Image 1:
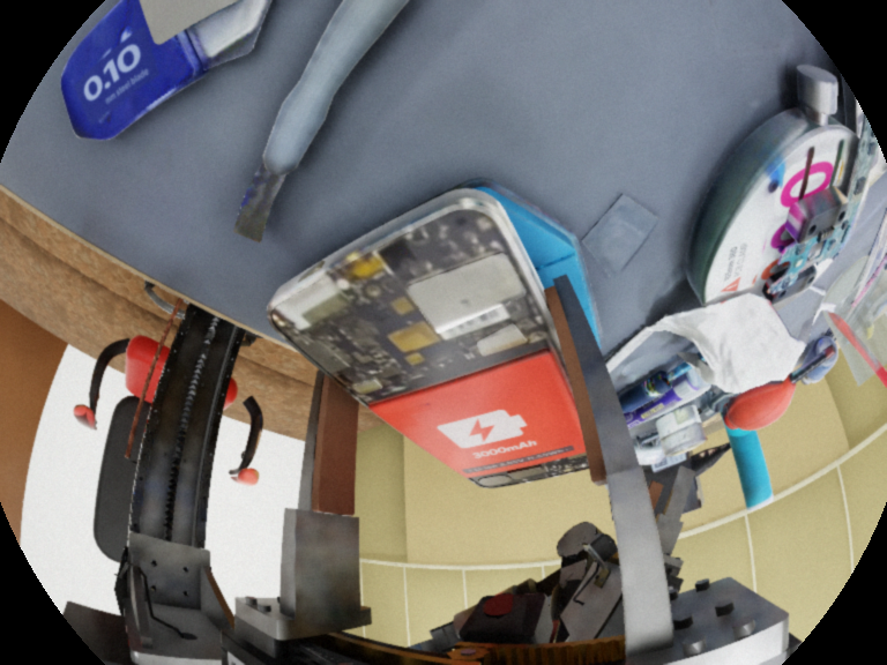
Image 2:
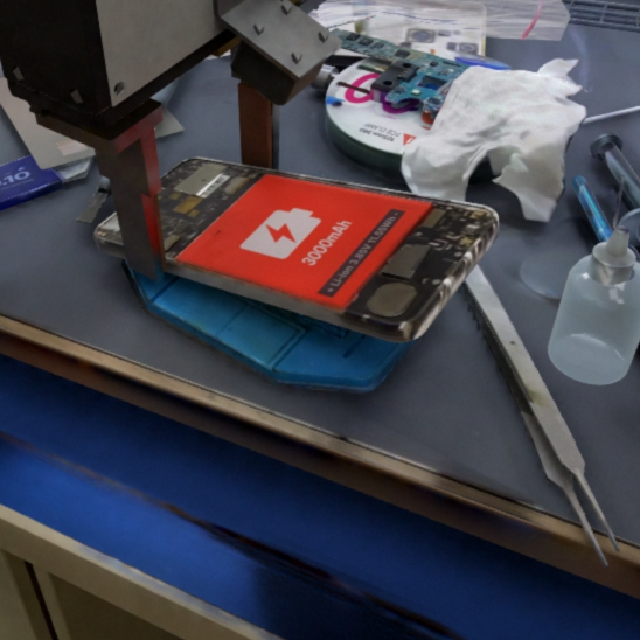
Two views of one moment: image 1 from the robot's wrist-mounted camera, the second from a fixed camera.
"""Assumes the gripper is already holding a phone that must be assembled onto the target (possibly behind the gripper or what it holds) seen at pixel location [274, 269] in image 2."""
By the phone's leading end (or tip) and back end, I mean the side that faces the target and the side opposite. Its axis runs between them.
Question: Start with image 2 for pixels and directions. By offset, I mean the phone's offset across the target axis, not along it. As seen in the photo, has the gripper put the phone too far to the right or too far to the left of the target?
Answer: It has put it too far to the right.

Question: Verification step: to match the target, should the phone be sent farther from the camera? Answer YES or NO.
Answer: YES

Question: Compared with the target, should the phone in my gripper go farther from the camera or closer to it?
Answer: It should go farther from the camera.

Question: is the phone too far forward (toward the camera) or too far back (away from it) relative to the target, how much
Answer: too far forward, 3.9 mm

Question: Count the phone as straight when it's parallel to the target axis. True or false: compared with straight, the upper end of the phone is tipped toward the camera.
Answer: False

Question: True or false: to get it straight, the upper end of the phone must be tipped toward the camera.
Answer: True

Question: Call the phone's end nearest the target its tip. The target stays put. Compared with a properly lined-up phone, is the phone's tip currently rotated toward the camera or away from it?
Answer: The tip is rotated 6° toward the camera.

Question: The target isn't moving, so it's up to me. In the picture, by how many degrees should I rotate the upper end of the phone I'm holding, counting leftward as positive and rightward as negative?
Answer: -10°
